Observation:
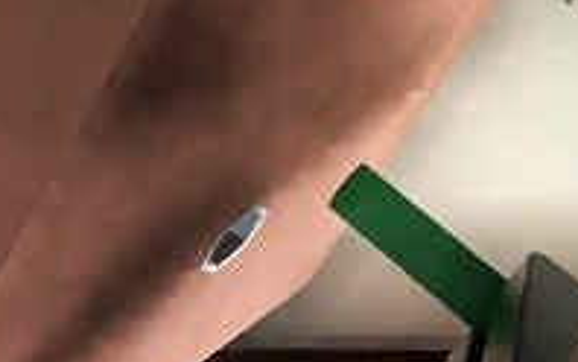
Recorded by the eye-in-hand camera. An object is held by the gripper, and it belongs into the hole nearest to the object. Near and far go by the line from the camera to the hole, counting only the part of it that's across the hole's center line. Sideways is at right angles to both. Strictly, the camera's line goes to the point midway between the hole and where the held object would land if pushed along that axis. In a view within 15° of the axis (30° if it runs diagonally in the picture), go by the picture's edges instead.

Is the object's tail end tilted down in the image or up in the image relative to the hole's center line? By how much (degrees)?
up, 1 degree
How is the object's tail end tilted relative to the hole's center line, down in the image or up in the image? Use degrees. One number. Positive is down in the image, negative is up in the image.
-1
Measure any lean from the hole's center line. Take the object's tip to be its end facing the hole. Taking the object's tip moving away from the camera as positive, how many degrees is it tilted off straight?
-5°
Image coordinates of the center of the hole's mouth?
(235, 239)
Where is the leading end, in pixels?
(345, 184)
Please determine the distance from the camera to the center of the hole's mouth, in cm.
9.0 cm
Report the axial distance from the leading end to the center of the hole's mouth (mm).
6.0 mm
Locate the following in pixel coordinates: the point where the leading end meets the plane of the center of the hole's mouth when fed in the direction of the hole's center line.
(310, 154)
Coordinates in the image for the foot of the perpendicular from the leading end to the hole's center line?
(270, 272)
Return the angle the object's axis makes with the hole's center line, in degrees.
5 degrees
